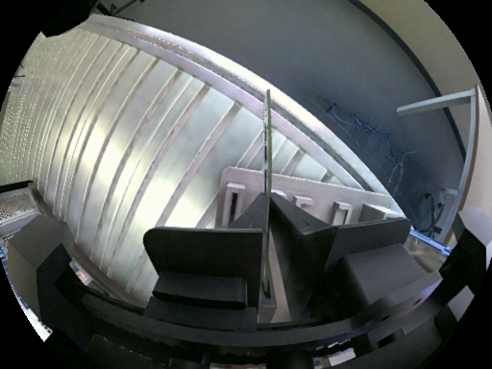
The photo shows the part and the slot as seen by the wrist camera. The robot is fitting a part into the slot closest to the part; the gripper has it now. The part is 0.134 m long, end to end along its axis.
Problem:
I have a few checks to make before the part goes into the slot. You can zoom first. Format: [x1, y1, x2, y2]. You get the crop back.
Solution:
[170, 120, 360, 310]
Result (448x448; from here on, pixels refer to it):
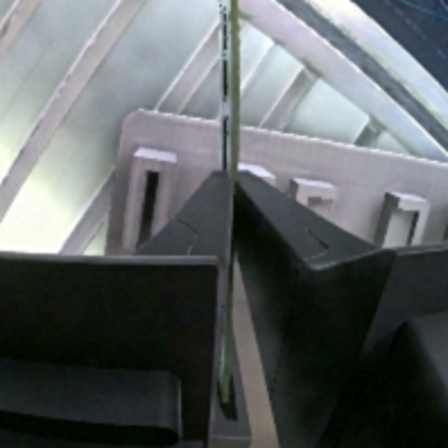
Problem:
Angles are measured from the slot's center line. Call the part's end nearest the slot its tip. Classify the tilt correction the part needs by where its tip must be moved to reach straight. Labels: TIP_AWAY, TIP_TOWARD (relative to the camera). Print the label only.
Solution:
TIP_TOWARD
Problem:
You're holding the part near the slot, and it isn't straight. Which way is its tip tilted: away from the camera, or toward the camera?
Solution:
away
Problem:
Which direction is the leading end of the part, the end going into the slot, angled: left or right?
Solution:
right
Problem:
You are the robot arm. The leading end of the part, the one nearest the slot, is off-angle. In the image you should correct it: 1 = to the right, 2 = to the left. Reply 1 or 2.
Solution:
2
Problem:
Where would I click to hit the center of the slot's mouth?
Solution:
(225, 387)
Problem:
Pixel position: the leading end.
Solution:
(222, 371)
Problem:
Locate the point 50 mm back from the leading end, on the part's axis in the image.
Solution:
(227, 244)
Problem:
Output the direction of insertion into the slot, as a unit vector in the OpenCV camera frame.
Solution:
[-0.16, 0.98, 0.14]
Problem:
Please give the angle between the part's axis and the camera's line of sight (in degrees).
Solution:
47°
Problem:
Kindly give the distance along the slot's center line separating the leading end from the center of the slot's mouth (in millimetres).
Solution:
7.4 mm
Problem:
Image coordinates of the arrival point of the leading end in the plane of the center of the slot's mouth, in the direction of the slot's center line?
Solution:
(217, 387)
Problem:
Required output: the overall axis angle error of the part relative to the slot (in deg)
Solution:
11°
